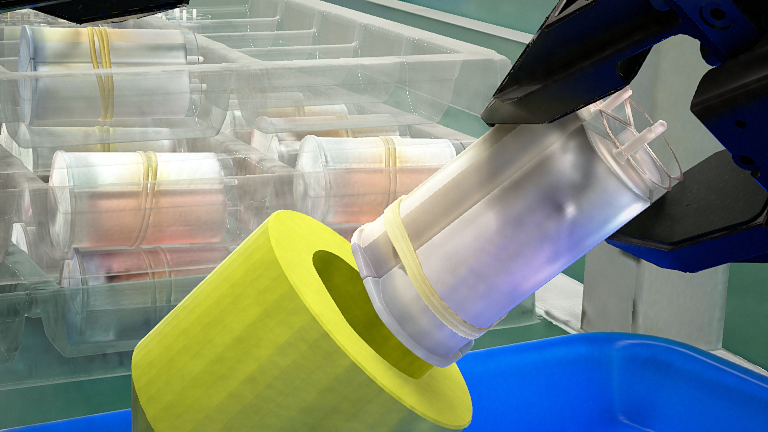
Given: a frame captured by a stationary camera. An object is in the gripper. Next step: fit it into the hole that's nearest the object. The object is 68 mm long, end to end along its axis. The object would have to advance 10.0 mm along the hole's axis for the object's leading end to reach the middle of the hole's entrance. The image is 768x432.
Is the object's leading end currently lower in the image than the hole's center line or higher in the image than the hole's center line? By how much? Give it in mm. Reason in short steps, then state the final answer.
Leading end at [410, 297], hole at [374, 315]
Gap along the axis ≈ 10.0 mm
Pushed straight in, it lands at [379, 326]
Its miss has a component of 11.3 px toward the bottom of the picture
Scale that way ≈ 4.41 px/mm
Offset = 11.3 / 4.41 = 2.6 mm
Final answer: lower, 2.6 mm
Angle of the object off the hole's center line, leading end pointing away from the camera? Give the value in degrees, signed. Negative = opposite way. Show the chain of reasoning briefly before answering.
If it were straight, the object would be seen about 75° from end-on
It's seen about 65° from end-on
Its back end leans 75 - 65 = 10° nearer to the camera, so its leading end points further from the camera
Final answer: 10
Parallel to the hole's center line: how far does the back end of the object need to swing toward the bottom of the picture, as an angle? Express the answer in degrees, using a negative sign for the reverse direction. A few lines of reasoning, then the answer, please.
Leading end at [410, 297]
50 mm back along its center line: [581, 166]
If it were straight, that would be at [575, 145]
The difference has a component of 18.8 px toward the bottom of the picture
At about 4.69 px/mm, that's 18.8 / 4.69 = 4.0 mm
Its back end leans asin(4.0 / 50) = 5° that way, so its leading end points toward the top of the picture
Final answer: -5
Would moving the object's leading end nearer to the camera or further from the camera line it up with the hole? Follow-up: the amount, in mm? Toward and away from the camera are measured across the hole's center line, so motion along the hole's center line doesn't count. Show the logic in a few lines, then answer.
Leading end at [410, 297], hole at [374, 315]
Gap along the axis ≈ 10.0 mm
Pushed straight in, it lands at [379, 326]
Its miss has a component of 3.9 px nearer to the camera
Scale that way ≈ 1.24 px/mm
Offset = 3.9 / 1.24 = 3.1 mm
Final answer: further, 3.1 mm
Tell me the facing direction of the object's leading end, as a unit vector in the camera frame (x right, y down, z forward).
[-0.71, 0.57, 0.40]
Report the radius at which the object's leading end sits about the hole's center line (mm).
4.1 mm
